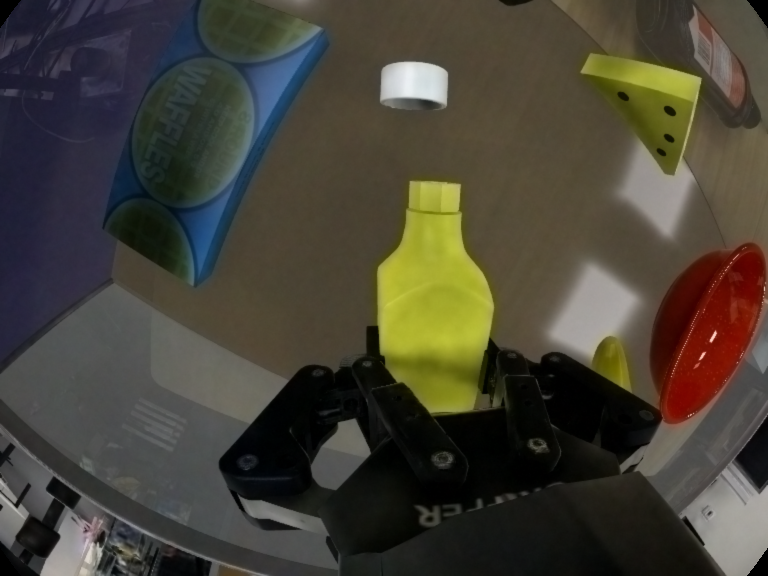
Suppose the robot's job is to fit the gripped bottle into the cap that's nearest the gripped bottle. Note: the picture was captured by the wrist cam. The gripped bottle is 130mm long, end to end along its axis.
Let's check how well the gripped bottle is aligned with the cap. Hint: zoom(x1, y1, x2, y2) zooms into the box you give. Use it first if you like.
zoom(240, 10, 570, 340)
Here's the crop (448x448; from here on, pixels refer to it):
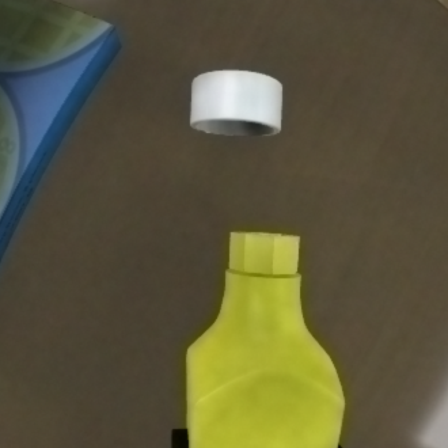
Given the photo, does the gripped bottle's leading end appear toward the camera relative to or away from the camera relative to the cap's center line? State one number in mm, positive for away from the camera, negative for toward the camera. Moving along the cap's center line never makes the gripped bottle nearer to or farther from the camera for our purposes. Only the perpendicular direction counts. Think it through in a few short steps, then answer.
Leading end at (265, 233), cap at (235, 128)
Gap along the axis ≈ 32.0 mm
Pushed straight in, it lands at (270, 132)
Its miss has a component of 2.2 px away from the camera
Scale that way ≈ 0.6 px/mm
Offset = 2.2 / 0.6 = 3.7 mm
Answer: +3.7
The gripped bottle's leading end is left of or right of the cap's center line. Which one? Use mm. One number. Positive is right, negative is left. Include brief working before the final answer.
Leading end at (265, 233), cap at (235, 128)
Gap along the axis ≈ 32.0 mm
Pushed straight in, it lands at (270, 132)
Its miss has a component of 35.0 px right
Scale that way ≈ 3.36 px/mm
Offset = 35.0 / 3.36 = 10.4 mm
Answer: +10.4
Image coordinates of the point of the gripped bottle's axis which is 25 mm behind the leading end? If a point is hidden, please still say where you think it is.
(261, 312)
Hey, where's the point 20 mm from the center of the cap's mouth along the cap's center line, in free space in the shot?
(233, 192)
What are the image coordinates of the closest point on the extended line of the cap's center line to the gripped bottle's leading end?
(231, 232)
